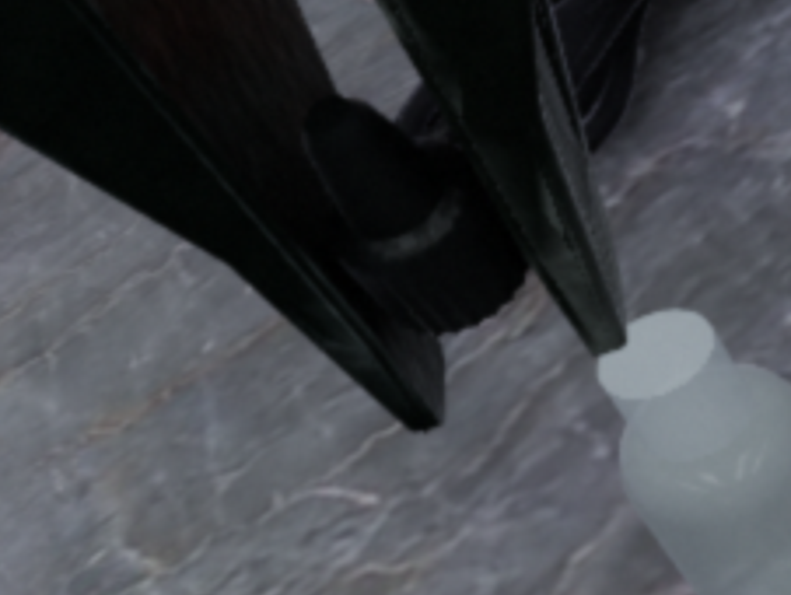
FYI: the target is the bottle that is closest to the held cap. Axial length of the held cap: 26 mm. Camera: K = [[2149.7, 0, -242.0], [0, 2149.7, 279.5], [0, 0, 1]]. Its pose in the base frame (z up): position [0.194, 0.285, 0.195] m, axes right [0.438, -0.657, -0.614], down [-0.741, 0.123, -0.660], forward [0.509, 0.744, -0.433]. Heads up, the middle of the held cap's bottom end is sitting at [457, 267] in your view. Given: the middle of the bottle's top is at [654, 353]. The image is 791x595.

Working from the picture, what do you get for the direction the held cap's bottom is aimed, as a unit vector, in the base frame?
[0.18, 0.07, -0.98]
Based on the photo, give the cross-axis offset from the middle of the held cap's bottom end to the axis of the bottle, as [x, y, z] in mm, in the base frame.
[8.3, -6.9, 0.0]
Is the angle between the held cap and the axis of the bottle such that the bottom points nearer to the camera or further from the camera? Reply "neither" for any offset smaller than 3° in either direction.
further
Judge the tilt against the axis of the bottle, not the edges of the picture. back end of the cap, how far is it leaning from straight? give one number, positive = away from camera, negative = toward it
-11°
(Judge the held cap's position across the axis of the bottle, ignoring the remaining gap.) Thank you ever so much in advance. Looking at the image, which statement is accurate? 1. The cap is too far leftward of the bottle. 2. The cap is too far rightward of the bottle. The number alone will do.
1
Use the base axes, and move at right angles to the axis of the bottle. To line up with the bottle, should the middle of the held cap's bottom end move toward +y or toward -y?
-y
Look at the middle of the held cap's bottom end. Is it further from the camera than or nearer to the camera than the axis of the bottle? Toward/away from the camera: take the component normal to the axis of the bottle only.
nearer
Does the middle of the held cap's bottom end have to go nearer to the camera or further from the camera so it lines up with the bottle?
further
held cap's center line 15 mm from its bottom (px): [382, 181]
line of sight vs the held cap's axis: 43°
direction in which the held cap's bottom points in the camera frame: [0.64, 0.52, 0.57]
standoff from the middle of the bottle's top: 23 mm
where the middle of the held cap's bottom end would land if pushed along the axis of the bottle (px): [568, 423]
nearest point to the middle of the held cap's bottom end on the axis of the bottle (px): [547, 193]
